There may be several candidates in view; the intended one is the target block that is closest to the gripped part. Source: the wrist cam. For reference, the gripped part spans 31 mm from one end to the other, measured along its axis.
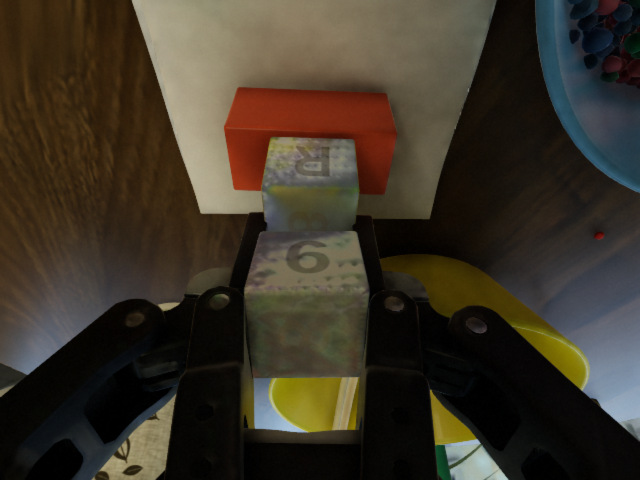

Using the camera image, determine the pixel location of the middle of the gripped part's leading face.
(308, 270)
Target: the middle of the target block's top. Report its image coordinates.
(309, 224)
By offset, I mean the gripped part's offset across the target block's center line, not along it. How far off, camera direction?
9.4 mm too far from the camera.
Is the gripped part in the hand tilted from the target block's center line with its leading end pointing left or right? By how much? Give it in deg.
0°
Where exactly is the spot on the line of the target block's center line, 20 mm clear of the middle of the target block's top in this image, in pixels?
(308, 273)
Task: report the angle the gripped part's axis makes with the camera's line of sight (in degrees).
33°
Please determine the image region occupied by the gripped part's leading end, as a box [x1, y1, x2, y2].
[259, 229, 357, 307]
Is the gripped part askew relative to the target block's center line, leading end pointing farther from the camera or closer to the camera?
farther
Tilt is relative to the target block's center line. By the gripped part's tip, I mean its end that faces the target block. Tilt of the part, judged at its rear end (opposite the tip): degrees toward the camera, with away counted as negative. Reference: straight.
17°
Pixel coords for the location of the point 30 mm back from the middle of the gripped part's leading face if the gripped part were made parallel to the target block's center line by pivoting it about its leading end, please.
(305, 358)
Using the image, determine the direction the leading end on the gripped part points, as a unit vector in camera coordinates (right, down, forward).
[-0.01, -0.48, 0.88]
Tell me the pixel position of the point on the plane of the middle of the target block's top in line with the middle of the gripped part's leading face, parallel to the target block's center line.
(309, 244)
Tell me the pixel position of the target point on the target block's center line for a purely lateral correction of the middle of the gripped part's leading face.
(309, 251)
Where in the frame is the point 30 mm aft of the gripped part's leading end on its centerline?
(307, 337)
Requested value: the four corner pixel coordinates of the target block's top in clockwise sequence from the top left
(260, 187), (360, 190), (351, 256), (267, 254)
